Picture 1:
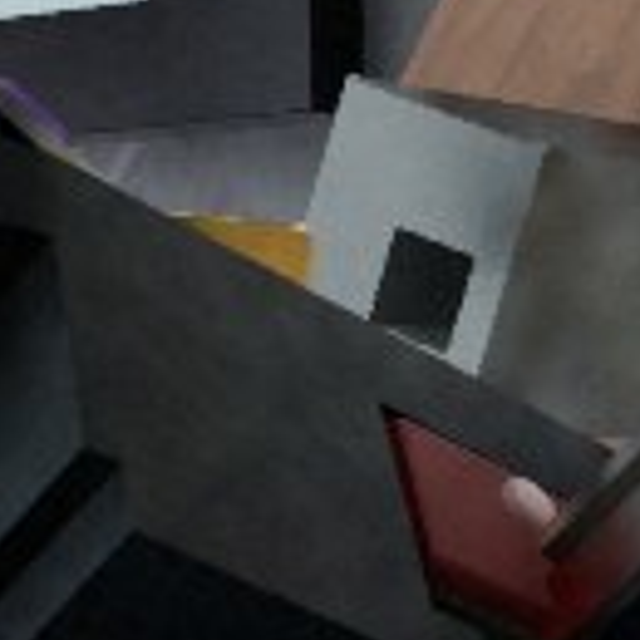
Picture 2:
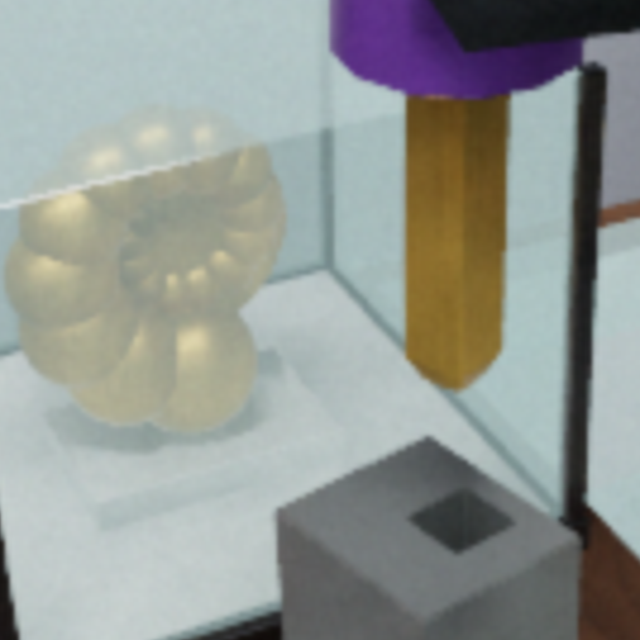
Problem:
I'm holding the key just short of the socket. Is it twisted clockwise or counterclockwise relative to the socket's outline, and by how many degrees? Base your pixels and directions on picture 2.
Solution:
Counterclockwise, 13 degrees.

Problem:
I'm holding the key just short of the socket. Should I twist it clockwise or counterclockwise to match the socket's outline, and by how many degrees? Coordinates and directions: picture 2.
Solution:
Clockwise, 13 degrees.

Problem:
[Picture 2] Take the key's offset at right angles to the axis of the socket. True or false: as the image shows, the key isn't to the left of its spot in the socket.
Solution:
False
